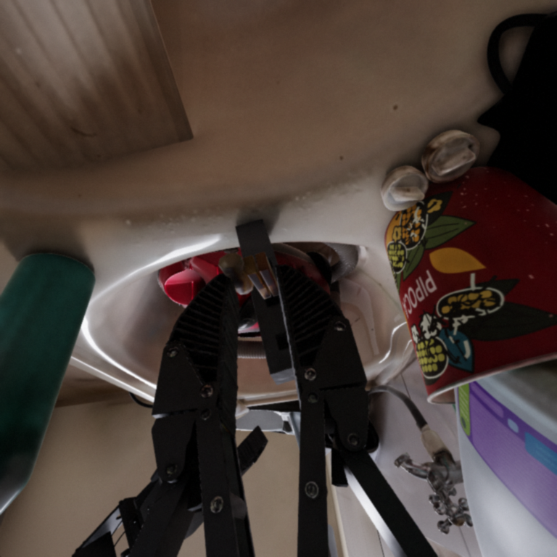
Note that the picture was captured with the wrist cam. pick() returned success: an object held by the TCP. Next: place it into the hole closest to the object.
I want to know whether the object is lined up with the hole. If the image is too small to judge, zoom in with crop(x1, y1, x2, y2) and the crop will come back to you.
crop(210, 220, 310, 320)
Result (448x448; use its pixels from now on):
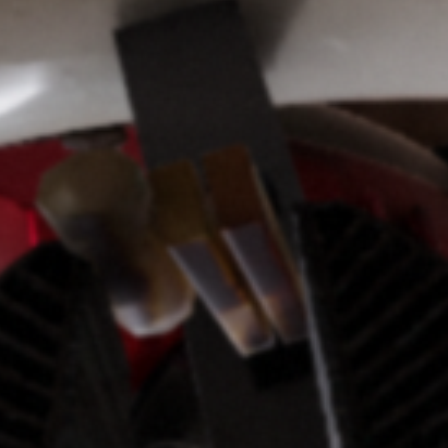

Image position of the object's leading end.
x=271, y=317

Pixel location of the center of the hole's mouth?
x=285, y=352

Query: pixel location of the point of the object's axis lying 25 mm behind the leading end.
x=246, y=268

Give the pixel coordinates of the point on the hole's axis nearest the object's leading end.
x=269, y=306

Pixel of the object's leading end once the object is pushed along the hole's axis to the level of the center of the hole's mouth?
x=287, y=362

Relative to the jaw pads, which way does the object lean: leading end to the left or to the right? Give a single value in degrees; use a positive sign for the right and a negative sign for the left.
4

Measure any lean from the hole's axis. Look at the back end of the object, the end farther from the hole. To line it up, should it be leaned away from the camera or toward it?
Away

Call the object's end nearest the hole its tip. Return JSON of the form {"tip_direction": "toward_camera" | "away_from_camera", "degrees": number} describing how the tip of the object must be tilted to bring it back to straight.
{"tip_direction": "toward_camera", "degrees": 17}

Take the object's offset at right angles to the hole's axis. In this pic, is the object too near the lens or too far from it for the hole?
Too near

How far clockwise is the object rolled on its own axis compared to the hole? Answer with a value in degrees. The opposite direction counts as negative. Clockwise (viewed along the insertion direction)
2

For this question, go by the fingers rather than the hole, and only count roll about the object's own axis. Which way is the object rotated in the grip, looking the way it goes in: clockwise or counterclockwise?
counterclockwise

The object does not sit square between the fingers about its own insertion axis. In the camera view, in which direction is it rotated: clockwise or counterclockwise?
Counterclockwise
